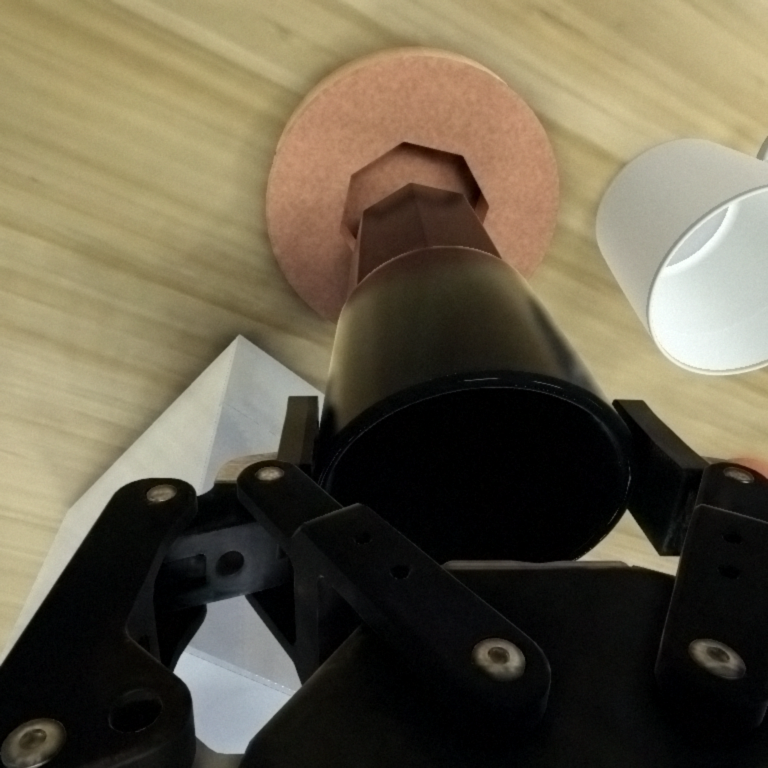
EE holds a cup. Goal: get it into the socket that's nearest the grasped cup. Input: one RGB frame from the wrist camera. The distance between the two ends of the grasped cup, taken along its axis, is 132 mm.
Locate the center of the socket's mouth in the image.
[413, 219]
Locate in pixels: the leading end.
[418, 247]
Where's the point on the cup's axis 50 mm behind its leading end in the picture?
[433, 316]
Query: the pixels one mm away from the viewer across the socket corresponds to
2.4
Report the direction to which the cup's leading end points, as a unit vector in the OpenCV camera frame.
[-0.06, -0.63, 0.78]
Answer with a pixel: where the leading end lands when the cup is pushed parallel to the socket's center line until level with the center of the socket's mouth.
[416, 237]
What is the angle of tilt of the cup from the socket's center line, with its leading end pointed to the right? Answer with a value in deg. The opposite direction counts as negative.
1
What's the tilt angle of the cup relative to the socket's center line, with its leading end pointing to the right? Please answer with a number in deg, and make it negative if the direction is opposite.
1
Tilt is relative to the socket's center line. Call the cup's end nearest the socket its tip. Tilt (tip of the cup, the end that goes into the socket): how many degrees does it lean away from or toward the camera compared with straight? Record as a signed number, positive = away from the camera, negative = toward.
-3°
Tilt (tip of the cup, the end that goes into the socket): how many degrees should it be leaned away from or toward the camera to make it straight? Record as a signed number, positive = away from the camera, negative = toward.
3°
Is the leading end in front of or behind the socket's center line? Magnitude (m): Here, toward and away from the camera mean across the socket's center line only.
behind, 0.0078 m
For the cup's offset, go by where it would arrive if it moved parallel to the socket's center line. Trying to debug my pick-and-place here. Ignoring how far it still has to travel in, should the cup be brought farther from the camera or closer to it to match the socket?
Closer
